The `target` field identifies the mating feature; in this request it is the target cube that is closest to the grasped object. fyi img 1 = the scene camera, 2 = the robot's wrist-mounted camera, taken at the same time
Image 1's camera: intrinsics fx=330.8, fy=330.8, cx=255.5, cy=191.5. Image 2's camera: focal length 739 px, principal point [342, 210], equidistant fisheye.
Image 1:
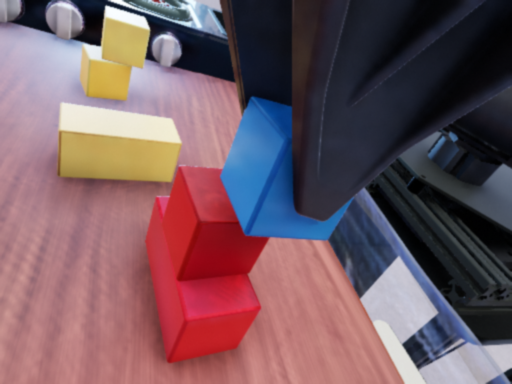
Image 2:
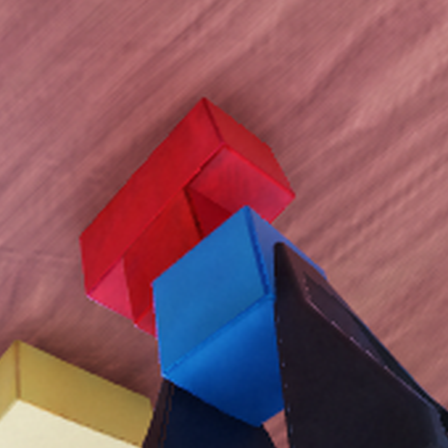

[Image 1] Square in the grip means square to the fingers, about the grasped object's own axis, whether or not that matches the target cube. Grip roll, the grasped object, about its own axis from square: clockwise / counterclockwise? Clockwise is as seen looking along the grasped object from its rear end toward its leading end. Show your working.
Across its leading end, its midline runs from [229, 203] to [307, 212]
Square in the fingers, that would run from [231, 206] to [305, 209]
So it's rolled about 6° clockwise
=> Clockwise

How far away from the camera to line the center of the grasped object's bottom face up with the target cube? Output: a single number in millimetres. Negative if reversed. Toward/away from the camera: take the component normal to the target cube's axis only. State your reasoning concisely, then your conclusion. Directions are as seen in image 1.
Image 1: leading end at [270, 208], target cube at [228, 192]
Image 2: leading end at [238, 275], target cube at [214, 312]
Let g be the gap along the axis, d the offset away from image 1's camera, and s the offset to the right in image 1
s ≈ 14.9 mm
In image 1 it looks 0.3 mm out along the axis: 0.82 g + 0.57 d - 0.05 s = 0.3
In image 2 it looks 7.9 mm across the axis (right is positive): -1.0 d + 0.02 s = 7.9
Solving: g = 6.6 mm, d = -7.6 mm
=> 7.6

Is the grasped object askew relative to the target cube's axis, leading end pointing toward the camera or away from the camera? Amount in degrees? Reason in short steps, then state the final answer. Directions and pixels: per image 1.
If it were straight, the grasped object would be seen about 55° from end-on
It's seen about 61° from end-on
Its rear end leans 61 - 55 = 6° away from the camera, so its leading end points toward the camera
=> Toward, 6°

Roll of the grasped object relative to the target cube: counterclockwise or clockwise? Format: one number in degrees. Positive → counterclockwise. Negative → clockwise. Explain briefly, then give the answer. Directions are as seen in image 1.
Across its leading end, its midline runs from [229, 203] to [307, 212]
Matched to the target cube, that would run from [231, 206] to [305, 209]
So it's rolled about 5° clockwise
=> -5
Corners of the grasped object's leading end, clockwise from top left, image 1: [218, 177], [289, 187], [328, 242], [244, 237]
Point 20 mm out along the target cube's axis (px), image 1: [248, 144]
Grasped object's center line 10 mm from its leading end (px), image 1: [283, 182]
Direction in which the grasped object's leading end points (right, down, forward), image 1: [-0.35, 0.81, 0.47]
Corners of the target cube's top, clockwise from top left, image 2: [208, 244], [295, 298], [220, 370], [130, 326]
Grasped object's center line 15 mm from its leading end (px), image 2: [248, 321]
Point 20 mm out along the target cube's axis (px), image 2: [232, 369]
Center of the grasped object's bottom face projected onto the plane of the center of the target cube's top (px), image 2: [232, 258]
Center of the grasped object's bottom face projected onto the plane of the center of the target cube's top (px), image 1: [263, 222]

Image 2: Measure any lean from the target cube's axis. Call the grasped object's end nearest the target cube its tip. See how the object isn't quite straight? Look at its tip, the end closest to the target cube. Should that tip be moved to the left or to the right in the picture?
Left

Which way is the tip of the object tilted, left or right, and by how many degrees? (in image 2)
Right, 5 degrees
